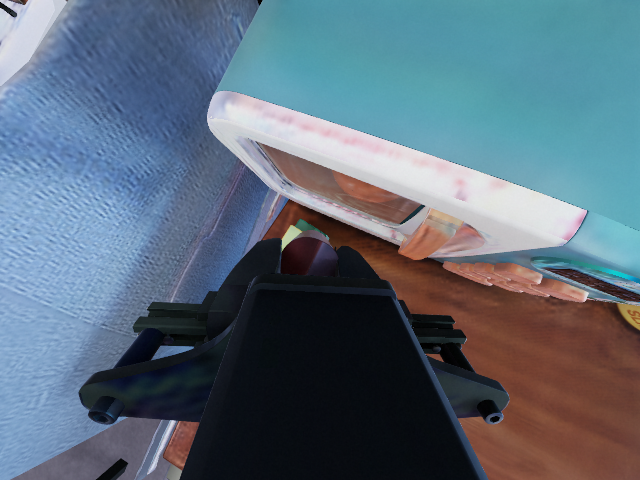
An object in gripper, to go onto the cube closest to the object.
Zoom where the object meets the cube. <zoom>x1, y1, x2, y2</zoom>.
<zoom>210, 150, 380, 320</zoom>
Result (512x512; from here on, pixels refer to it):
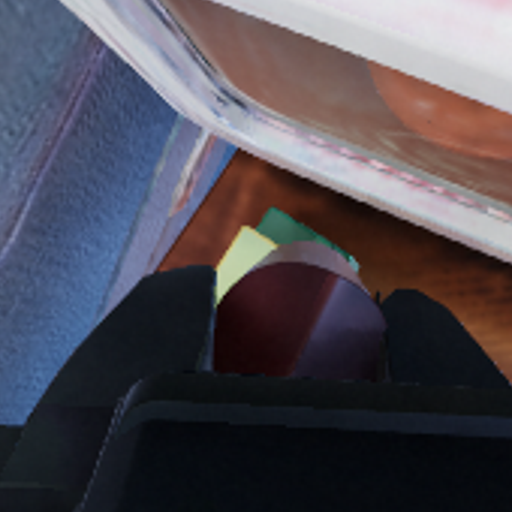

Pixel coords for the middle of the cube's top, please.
[261, 301]

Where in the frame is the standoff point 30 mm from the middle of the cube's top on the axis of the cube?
[230, 294]

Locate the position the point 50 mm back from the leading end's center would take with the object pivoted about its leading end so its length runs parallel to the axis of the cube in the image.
[257, 280]

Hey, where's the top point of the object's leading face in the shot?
[303, 240]

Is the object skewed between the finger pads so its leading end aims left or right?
right

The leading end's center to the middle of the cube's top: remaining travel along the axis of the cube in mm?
Hard to tell when looking along the axis: roughly 0 to 19 mm. A side view would help.

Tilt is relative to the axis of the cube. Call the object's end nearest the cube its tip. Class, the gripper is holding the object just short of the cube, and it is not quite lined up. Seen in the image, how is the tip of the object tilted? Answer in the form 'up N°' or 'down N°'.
up 10°

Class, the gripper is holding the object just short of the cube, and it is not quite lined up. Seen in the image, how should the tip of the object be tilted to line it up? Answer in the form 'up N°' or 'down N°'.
down 10°

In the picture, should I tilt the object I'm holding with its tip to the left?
No

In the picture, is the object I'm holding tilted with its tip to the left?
Yes

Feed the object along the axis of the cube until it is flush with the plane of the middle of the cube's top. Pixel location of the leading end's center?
[309, 299]

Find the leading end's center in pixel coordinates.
[303, 297]
